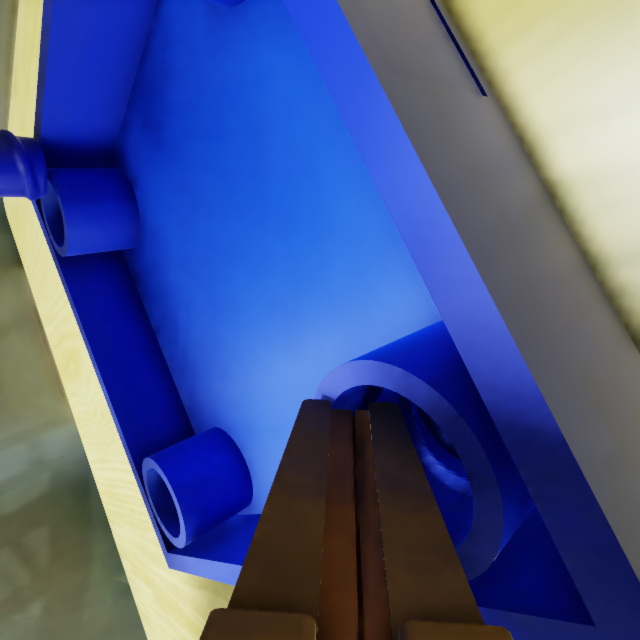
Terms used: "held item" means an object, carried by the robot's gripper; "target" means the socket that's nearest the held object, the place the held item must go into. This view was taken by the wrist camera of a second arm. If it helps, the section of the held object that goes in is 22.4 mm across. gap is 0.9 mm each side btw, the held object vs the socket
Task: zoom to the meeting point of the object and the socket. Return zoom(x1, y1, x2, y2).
zoom(0, 60, 240, 300)
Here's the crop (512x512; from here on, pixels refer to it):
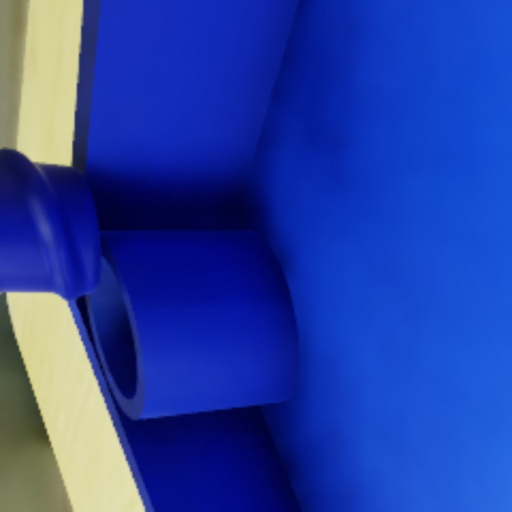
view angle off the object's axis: 78 deg
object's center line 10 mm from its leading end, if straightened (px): [12, 232]
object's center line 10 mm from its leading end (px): [11, 227]
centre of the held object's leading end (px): [84, 232]
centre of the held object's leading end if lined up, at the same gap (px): [107, 328]
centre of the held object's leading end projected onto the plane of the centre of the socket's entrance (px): [90, 232]
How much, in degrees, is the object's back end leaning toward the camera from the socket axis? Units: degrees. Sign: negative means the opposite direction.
0
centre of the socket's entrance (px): [112, 328]
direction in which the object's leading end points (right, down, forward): [0.72, -0.17, 0.68]
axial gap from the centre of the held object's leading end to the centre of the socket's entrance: 0.8 mm
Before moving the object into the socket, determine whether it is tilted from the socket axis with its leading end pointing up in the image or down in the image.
down
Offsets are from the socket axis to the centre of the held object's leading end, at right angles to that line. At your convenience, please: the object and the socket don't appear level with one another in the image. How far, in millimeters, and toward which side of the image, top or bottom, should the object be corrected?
Toward the bottom, 15.6 mm
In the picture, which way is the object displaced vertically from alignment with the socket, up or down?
Up
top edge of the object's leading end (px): [74, 166]
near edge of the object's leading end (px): [100, 229]
